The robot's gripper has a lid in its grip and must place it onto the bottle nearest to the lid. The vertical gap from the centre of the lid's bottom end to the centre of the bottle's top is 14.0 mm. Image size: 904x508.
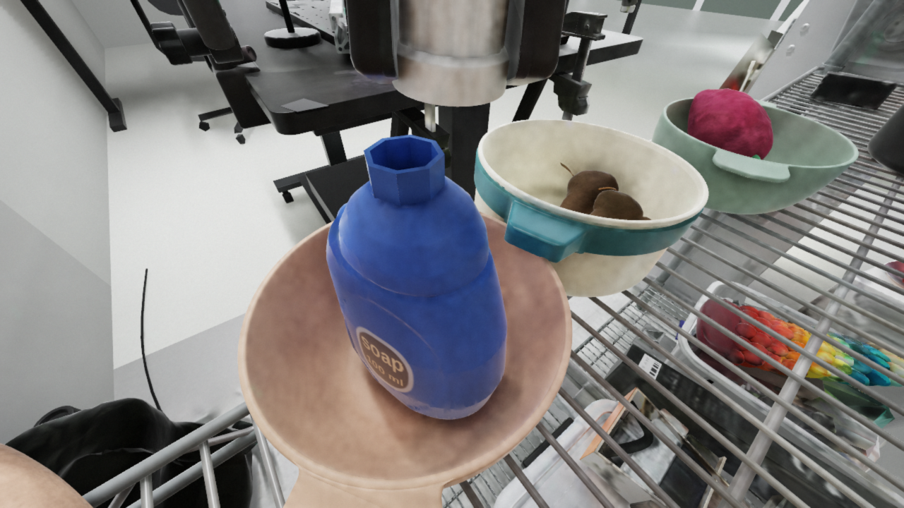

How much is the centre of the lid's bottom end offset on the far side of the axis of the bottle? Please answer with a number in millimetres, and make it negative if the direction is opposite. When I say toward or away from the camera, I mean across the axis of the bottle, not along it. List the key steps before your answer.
Leading end at (449, 84), bottle at (404, 151)
Gap along the axis ≈ 14.0 mm
Pushed straight on, it lands at (448, 145)
Its miss has a component of 4.7 px away from the camera
Scale that way ≈ 1.94 px/mm
Offset = 4.7 / 1.94 = 2.4 mm
Final answer: +2.4
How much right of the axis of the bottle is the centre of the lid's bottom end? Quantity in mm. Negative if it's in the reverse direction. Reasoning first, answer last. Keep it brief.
Leading end at (449, 84), bottle at (404, 151)
Gap along the axis ≈ 14.0 mm
Pushed straight on, it lands at (448, 145)
Its miss has a component of 45.1 px right
Scale that way ≈ 4.07 px/mm
Offset = 45.1 / 4.07 = 11.1 mm
Final answer: +11.1
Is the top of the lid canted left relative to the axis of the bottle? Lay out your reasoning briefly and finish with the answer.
Leading end at (449, 84)
10 mm back along its center line: (452, 28)
If it were straight, that would be at (449, 28)
The difference has a component of 3.2 px right
At about 5.16 px/mm, that's 3.2 / 5.16 = 0.6 mm
Its top leans asin(0.6 / 10) = 3° that way, so its leading end points left
Final answer: No
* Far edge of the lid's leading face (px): (445, 67)
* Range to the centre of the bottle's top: 7.9 cm
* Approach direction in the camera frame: [-0.01, 0.69, 0.72]
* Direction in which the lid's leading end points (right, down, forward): [-0.07, 0.68, 0.73]
